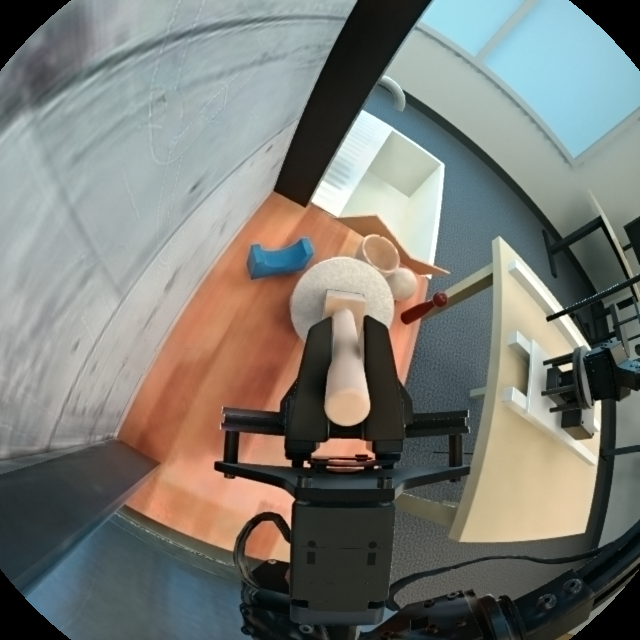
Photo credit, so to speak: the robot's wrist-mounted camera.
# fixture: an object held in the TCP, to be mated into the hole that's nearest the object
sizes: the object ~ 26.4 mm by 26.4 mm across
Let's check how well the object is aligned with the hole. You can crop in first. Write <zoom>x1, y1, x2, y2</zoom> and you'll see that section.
<zoom>290, 270, 390, 370</zoom>
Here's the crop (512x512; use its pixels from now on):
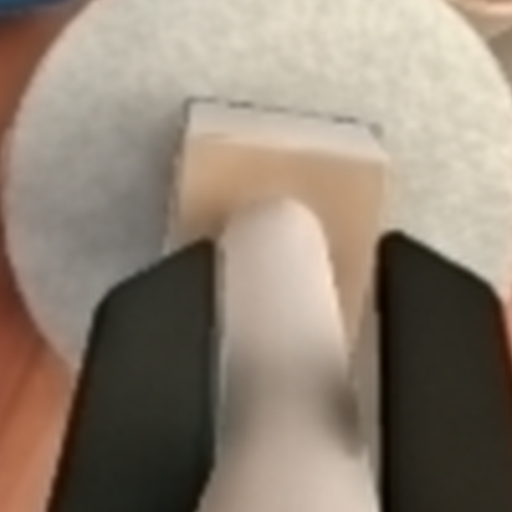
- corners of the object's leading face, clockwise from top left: [191, 98], [367, 124], [339, 295], [167, 270]
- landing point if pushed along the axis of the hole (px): [266, 196]
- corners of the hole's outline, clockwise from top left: [185, 95], [383, 124], [351, 315], [158, 288]
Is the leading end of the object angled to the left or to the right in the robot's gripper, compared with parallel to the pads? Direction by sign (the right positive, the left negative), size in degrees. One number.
-1.2
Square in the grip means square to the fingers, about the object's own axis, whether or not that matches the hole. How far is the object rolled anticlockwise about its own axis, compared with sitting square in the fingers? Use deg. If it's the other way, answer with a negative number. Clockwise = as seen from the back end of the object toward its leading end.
-7.9
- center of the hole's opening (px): [269, 207]
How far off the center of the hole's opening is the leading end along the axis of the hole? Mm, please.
Can't tell exactly from nearly end-on: about 0 to 18 mm. A side view would help.
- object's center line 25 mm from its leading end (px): [271, 233]
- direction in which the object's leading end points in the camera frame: [0.05, -0.23, 0.97]
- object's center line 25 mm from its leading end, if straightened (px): [272, 236]
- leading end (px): [266, 198]
